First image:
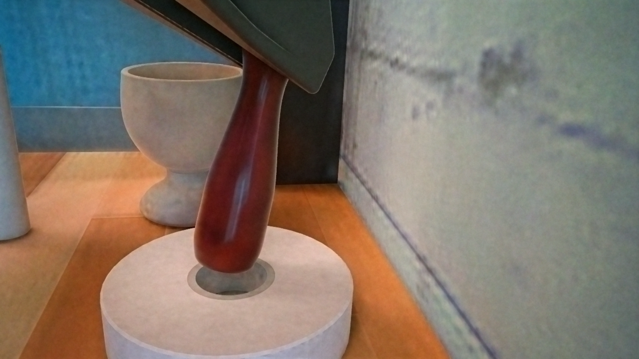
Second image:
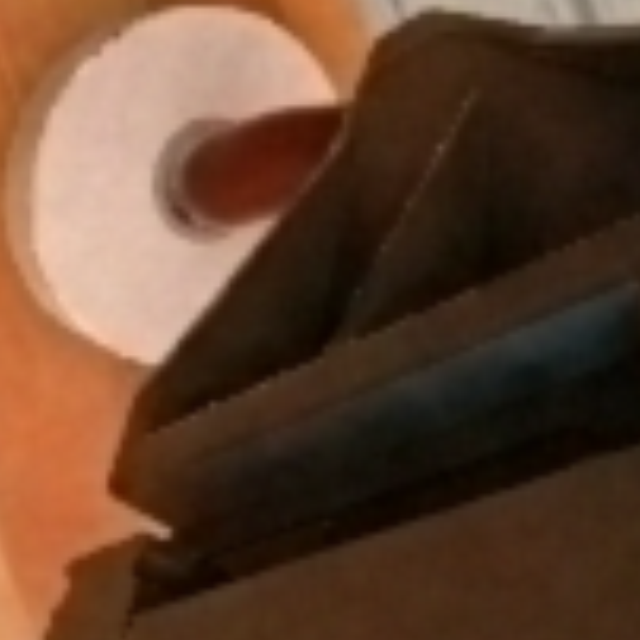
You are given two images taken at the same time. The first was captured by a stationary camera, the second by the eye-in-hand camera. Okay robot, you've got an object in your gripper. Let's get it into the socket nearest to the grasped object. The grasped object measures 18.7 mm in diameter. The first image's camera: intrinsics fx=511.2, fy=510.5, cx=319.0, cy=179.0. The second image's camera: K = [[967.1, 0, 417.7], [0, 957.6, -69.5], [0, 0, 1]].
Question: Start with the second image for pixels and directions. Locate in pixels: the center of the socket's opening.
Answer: (210, 178)

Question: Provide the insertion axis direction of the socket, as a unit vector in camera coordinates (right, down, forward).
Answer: [-0.64, 0.13, 0.76]

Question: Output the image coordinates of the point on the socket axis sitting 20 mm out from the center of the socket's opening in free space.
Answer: (265, 186)

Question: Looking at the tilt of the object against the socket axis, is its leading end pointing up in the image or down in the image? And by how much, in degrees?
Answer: 14.7° down

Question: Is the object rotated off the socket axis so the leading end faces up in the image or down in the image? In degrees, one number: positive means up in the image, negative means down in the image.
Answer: -14.7

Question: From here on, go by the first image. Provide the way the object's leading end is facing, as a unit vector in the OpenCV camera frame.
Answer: [-0.24, 0.96, 0.15]

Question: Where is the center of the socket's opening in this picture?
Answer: (231, 275)

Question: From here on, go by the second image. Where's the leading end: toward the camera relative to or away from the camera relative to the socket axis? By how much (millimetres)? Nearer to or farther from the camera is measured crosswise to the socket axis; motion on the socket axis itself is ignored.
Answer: 2.0 mm toward

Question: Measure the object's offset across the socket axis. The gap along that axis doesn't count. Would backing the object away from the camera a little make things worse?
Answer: No

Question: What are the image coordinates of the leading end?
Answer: (210, 183)

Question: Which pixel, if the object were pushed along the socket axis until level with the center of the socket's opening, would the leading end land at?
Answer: (200, 181)

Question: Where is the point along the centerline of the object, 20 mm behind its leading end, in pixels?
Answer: (278, 162)

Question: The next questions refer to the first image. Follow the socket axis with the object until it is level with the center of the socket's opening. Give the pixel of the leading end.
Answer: (223, 275)

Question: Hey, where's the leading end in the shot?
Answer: (223, 262)

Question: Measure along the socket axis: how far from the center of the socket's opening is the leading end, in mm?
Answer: 3.9 mm

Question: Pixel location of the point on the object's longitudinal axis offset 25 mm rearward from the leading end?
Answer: (243, 174)

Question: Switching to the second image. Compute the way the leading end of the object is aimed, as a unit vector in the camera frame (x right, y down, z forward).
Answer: [-0.73, 0.34, 0.60]

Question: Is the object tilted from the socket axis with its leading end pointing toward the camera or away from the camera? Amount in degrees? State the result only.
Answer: 5.9° toward

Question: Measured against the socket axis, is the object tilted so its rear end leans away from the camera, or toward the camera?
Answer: Away

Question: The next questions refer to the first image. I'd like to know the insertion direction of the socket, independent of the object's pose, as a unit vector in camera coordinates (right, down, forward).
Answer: [-0.05, 0.94, 0.35]

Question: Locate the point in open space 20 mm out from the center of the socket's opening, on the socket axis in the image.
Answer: (230, 208)

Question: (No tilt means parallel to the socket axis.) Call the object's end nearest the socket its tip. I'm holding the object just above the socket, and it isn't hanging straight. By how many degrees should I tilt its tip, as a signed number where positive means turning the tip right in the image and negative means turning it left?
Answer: 12.9°

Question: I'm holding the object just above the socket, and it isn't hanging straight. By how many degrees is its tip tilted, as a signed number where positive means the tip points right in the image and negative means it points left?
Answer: -12.9°
